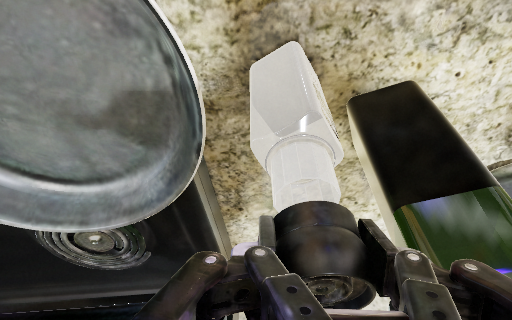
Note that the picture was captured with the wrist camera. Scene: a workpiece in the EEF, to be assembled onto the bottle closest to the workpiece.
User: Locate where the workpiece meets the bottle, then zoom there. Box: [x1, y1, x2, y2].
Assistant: [210, 100, 430, 320]
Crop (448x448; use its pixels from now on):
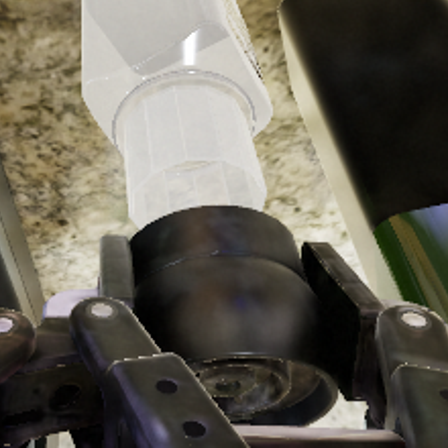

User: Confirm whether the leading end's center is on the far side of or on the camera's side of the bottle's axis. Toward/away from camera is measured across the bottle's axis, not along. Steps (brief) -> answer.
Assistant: Leading end at (207, 260), bottle at (196, 204)
Gap along the axis ≈ 21.5 mm
Pushed straight on, it lands at (196, 199)
Its miss has a component of 4.7 px towards the camera
Scale that way ≈ 2.17 px/mm
Offset = 4.7 / 2.17 = 2.2 mm
Answer: Camera's side

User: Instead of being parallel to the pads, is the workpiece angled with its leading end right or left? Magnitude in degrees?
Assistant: Left, 1°

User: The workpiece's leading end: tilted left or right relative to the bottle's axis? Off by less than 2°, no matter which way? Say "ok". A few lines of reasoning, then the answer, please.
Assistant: Leading end at (207, 260)
30 mm back along its center line: (225, 366)
If it were straight, that would be at (226, 366)
The difference has a component of 1.9 px left
At about 4.28 px/mm, that's 1.9 / 4.28 = 0.4 mm
Its tail end leans asin(0.4 / 30) = 1° that way, so its leading end points right
Answer: ok

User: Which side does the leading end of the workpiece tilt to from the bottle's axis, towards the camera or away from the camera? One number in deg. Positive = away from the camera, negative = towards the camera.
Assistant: 0

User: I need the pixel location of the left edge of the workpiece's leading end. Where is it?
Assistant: (122, 271)

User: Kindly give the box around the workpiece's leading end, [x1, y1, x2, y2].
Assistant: [121, 203, 295, 306]

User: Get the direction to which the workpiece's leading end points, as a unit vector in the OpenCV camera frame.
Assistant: [0.00, -0.68, 0.74]

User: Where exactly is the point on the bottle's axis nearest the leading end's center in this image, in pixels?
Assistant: (207, 264)
